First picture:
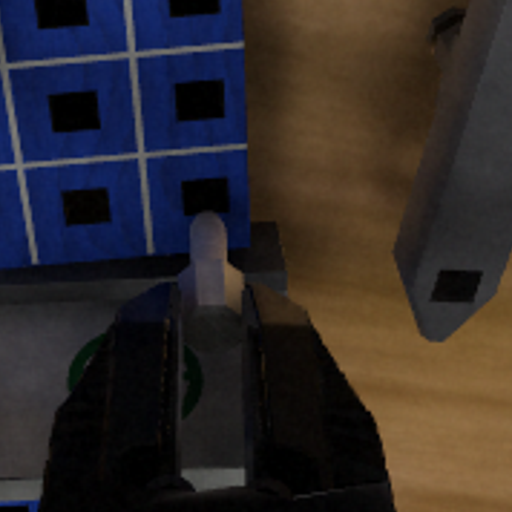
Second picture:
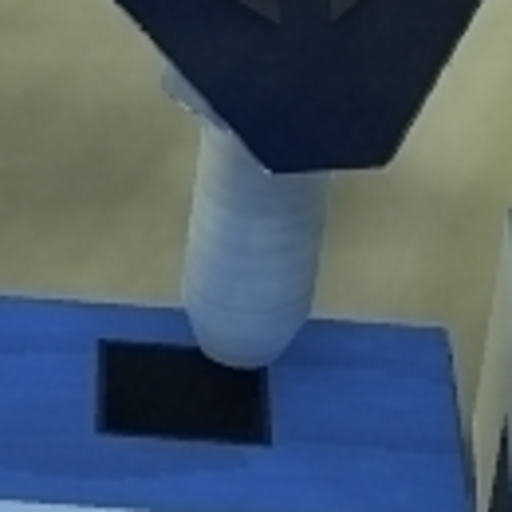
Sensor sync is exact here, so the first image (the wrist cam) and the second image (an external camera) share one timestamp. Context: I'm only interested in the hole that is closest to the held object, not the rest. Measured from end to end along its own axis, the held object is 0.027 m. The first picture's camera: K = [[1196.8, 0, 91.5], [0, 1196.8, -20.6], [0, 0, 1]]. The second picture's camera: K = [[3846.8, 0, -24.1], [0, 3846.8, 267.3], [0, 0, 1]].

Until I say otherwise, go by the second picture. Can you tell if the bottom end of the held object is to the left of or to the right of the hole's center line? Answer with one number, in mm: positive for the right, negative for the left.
2.5
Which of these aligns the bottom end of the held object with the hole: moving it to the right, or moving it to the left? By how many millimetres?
left, 2.5 mm
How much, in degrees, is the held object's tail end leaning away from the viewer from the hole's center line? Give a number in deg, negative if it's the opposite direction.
-4
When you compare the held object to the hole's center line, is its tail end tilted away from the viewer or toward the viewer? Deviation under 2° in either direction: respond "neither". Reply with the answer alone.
toward
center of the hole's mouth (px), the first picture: x=205, y=196
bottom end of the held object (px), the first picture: x=207, y=218
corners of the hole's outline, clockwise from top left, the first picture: x=183, y=182, x=226, y=178, x=227, y=210, x=185, y=214
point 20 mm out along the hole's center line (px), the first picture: x=218, y=275
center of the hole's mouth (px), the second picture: x=183, y=392
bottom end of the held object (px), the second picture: x=239, y=346
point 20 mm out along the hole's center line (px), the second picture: x=224, y=37
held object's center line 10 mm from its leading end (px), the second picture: x=264, y=179
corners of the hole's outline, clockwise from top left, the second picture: x=104, y=342, x=260, y=354, x=264, y=443, x=103, y=431
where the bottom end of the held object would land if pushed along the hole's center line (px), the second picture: x=233, y=397
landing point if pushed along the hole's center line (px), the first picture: x=205, y=206
